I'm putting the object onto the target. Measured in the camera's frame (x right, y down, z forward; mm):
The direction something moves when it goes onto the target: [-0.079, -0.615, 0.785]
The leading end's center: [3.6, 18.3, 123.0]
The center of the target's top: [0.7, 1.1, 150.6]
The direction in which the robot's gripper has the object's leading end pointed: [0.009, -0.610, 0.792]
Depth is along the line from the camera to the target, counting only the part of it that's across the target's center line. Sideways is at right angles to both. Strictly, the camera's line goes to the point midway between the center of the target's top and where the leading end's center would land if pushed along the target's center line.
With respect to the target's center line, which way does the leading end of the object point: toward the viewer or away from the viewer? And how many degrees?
1° away
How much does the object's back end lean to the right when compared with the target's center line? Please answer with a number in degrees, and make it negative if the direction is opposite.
-5
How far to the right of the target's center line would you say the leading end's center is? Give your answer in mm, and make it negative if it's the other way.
0.7
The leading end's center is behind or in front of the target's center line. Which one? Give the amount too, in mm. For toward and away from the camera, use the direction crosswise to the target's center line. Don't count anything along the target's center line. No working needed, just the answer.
3.5 mm in front
